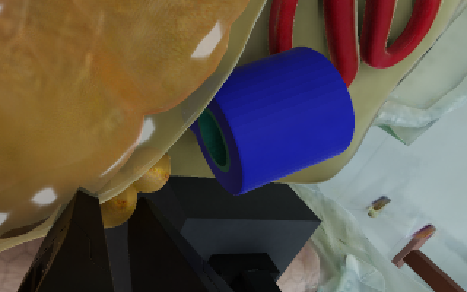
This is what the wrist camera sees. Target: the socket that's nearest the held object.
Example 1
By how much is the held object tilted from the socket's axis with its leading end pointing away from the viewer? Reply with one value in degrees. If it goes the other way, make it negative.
-4
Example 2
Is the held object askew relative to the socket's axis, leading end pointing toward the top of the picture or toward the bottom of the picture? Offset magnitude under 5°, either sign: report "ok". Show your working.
Leading end at (168, 155)
10 mm back along its center line: (148, 168)
If it were straight, that would be at (146, 164)
The difference has a component of 5.0 px toward the bottom of the picture
At about 2.44 px/mm, that's 5.0 / 2.44 = 2.0 mm
Its rear end leans asin(2.0 / 10) = 12° that way, so its leading end points toward the top of the picture
Answer: Up
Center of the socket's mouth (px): (212, 138)
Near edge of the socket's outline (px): (221, 135)
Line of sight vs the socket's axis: 73°
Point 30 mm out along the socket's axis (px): (148, 162)
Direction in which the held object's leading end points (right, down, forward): [0.84, -0.52, 0.11]
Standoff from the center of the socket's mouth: 21.3 mm
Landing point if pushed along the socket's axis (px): (215, 138)
